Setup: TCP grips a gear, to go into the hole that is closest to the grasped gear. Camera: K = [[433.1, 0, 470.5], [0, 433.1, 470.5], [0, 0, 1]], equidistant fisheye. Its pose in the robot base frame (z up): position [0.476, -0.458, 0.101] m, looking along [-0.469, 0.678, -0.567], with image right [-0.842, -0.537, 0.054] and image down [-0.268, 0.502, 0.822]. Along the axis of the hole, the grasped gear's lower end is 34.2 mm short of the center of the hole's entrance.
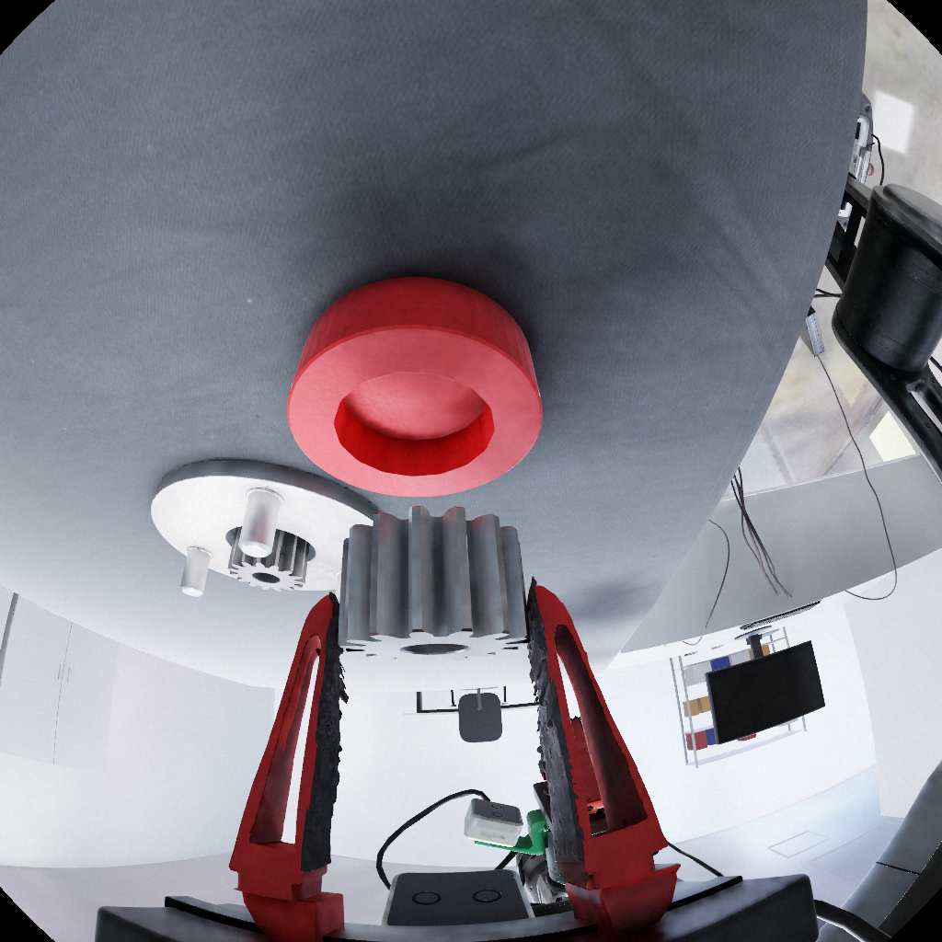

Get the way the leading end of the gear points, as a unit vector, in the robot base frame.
[0.03, -0.03, -1.00]
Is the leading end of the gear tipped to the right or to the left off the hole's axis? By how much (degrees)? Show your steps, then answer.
Leading end at (431, 545)
20 mm back along its center line: (434, 626)
If it were straight, that would be at (433, 625)
The difference has a component of 0.9 px to the right
At about 4.46 px/mm, that's 0.9 / 4.46 = 0.2 mm
Its back end leans asin(0.2 / 20) = 1° that way, so its leading end points to the left
Final answer: left, 1 degree
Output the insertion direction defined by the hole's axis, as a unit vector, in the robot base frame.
[0.00, 0.00, -1.00]
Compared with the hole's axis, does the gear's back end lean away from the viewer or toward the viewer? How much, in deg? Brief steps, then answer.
If it were straight, the gear would be seen about 65° from end-on
It's seen about 67° from end-on
Its back end leans 67 - 65 = 2° away from the viewer, so its leading end points toward the viewer
Final answer: away, 2 degrees
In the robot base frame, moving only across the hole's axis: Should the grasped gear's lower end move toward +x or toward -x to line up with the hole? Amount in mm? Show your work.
Move to the right ≈ -4.9 mm, along [-0.89, -0.45, 0.00]
Move away from the viewer ≈ -1.9 mm, along [-0.45, 0.89, 0.00]
x: -4.9 × -0.89 + -1.9 × -0.45 = 5.2 mm
Final answer: +x, 5.2 mm
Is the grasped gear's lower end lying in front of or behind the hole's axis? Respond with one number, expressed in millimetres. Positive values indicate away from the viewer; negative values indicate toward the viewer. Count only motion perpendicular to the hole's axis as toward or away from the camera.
1.9
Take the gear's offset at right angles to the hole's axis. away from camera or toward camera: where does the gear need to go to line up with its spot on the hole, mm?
toward camera, 1.9 mm
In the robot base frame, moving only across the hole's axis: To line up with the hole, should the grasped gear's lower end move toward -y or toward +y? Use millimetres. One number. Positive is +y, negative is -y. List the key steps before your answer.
Move to the right ≈ -4.9 mm, along [-0.89, -0.45, 0.00]
Move away from the viewer ≈ -1.9 mm, along [-0.45, 0.89, 0.00]
y: -4.9 × -0.45 + -1.9 × 0.89 = 0.5 mm
Final answer: 0.5
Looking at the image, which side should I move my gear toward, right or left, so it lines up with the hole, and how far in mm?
Left, 4.9 mm
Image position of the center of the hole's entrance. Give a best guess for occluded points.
(414, 431)
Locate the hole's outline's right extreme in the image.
(494, 432)
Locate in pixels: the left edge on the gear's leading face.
(344, 545)
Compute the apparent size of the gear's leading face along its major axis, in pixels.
173 px
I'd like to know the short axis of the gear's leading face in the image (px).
69 px
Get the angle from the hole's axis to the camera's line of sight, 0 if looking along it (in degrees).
50 degrees
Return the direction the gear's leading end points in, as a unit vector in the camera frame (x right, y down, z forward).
[-0.06, -0.84, 0.53]
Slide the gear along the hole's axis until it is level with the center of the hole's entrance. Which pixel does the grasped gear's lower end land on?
(431, 435)
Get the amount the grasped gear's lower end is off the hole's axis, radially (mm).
5.3 mm
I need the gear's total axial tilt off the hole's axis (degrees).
2 degrees
